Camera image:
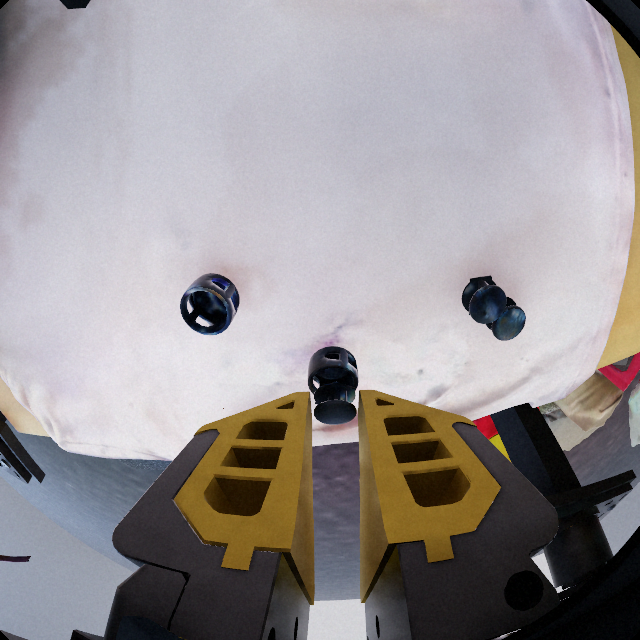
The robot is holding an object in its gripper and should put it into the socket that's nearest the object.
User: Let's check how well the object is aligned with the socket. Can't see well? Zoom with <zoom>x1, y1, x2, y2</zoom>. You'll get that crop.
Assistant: <zoom>280, 340, 380, 440</zoom>
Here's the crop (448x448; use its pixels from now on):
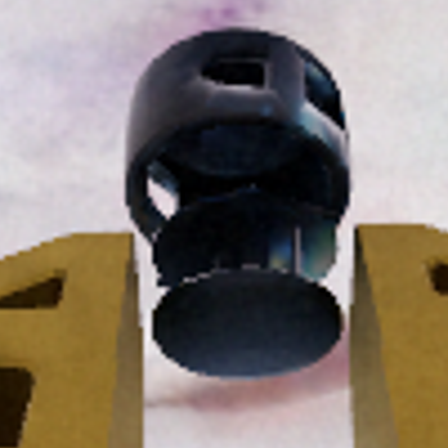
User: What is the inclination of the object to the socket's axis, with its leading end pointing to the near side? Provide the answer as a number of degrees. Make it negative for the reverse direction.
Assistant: 12
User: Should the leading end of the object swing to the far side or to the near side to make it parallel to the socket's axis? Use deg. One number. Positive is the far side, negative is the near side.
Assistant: 12
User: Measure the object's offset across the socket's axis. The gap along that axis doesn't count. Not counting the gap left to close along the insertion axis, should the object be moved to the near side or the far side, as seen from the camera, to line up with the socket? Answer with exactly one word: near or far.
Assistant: near
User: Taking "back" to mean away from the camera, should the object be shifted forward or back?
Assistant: forward
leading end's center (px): (245, 244)
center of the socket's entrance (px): (238, 200)
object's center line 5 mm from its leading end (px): (246, 304)
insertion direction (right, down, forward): [0.02, -0.51, 0.86]
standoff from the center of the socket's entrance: 1.9 mm
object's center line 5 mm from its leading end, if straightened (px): (246, 295)
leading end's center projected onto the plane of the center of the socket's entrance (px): (244, 226)
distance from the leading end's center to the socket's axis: 2.6 mm
